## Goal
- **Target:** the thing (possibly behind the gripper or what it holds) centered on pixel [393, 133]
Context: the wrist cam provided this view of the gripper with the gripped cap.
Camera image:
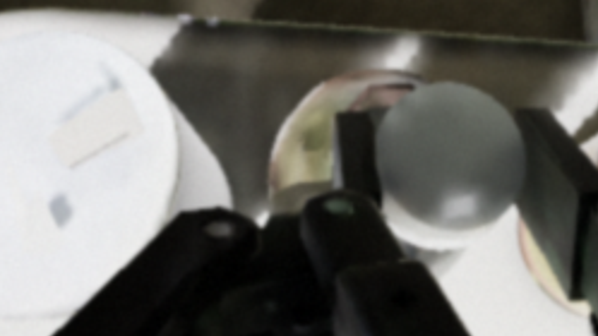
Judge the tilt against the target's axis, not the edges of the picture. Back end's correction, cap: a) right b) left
b

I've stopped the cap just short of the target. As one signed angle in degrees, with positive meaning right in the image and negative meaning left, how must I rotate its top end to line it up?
-3°

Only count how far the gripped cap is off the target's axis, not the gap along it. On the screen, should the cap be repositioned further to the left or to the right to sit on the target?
It should be repositioned further to the left.

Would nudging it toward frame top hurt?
No

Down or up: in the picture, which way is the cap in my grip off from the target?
down

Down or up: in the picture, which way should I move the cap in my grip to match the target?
up

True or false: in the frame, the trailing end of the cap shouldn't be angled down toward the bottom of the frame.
False

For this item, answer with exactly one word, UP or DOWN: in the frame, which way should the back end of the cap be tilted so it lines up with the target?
DOWN

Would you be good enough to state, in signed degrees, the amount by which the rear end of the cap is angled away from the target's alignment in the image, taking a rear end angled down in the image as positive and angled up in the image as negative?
-4°
